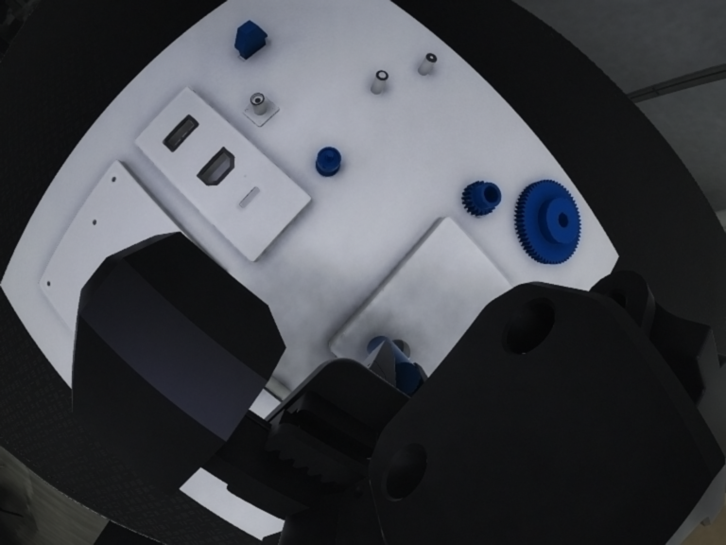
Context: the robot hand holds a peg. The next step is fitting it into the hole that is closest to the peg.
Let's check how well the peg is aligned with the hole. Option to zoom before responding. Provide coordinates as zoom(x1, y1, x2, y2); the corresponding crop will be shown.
zoom(330, 300, 430, 400)
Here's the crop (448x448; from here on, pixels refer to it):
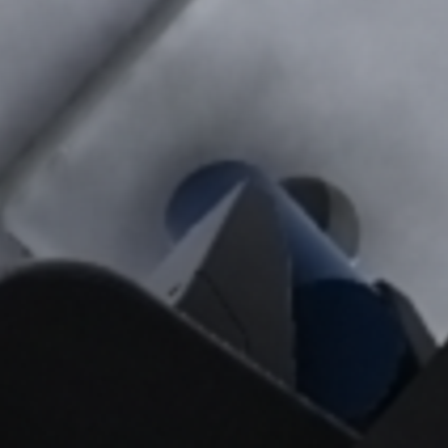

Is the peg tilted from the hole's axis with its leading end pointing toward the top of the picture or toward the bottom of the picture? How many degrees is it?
Up, 1°

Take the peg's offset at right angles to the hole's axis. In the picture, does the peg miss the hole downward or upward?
It misses upward in the picture.

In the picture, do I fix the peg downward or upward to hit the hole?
Fix it downward in the picture.

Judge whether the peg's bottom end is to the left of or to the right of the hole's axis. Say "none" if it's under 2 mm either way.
Left

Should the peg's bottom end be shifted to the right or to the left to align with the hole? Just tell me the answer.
Right

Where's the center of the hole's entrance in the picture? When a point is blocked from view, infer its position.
(298, 239)

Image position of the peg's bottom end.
(225, 219)

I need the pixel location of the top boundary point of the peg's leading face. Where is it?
(226, 159)

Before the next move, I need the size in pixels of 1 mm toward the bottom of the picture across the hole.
7.3

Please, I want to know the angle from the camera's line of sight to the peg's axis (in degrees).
20°

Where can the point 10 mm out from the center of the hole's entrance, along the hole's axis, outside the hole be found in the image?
(319, 260)

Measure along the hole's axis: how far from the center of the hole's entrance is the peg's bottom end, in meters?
0.0007 m

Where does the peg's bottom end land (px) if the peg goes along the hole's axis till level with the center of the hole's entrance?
(224, 218)

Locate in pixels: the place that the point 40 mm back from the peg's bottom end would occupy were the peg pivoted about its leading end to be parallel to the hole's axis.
(309, 320)

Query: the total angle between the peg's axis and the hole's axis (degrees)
1°

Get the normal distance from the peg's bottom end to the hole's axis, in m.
0.0105 m
